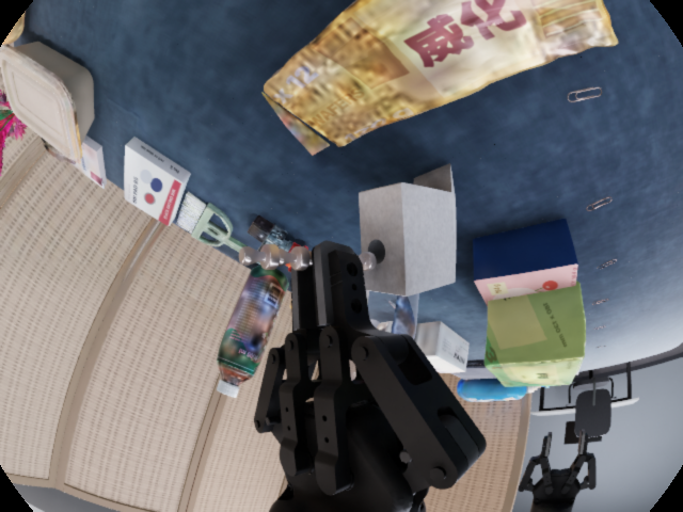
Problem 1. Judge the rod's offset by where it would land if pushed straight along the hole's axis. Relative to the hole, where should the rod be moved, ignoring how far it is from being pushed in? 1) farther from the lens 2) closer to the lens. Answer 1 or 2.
2
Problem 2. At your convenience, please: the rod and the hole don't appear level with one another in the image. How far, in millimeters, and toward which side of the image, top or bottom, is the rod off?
Toward the bottom, 5 mm
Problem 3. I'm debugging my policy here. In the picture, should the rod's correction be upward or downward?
Upward
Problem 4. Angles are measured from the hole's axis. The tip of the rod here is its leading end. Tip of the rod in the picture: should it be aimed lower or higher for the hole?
higher
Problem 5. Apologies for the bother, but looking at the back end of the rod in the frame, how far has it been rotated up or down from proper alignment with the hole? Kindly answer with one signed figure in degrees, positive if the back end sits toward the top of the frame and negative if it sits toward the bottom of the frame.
+6°
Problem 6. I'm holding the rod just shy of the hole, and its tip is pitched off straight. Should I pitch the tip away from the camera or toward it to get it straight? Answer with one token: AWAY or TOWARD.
TOWARD
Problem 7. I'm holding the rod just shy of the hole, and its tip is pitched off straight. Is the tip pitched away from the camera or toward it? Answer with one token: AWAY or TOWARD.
AWAY
